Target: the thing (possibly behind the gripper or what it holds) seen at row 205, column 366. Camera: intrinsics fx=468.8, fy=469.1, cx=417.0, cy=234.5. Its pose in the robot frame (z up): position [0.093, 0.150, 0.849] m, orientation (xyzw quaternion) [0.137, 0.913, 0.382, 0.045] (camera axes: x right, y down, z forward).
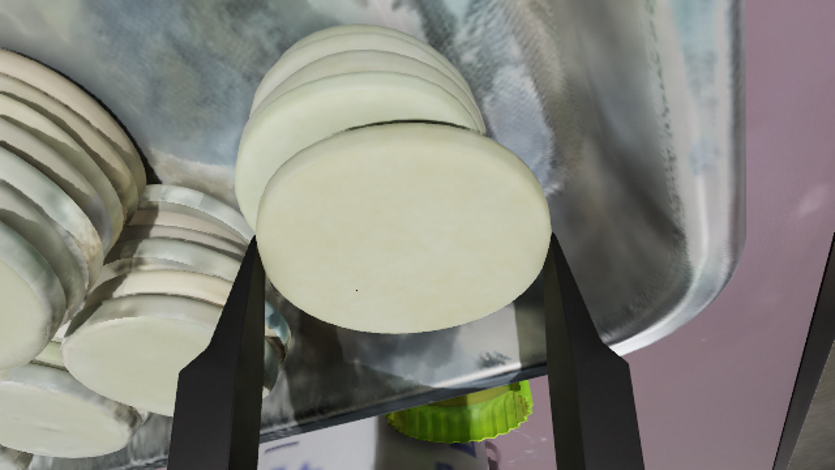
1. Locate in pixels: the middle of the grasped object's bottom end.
[404, 234]

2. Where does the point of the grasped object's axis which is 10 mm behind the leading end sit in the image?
[405, 261]

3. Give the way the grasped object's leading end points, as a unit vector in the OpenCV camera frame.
[-0.03, -0.71, 0.70]

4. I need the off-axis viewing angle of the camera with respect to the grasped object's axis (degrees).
45°

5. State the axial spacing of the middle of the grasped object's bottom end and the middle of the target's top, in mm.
11.3 mm

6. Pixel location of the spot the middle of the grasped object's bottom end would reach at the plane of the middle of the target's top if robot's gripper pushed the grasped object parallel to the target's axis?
[404, 206]

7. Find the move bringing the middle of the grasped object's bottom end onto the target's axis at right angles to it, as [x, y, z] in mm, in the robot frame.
[10.2, -3.8, 0.0]

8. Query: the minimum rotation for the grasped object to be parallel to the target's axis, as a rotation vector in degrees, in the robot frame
[0, 1, 0]

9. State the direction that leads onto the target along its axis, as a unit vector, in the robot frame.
[0.00, 0.00, -1.00]

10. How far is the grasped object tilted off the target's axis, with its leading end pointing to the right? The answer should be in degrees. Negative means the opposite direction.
-1

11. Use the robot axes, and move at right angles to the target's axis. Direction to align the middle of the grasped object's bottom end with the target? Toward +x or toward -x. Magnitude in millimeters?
+x, 10.2 mm
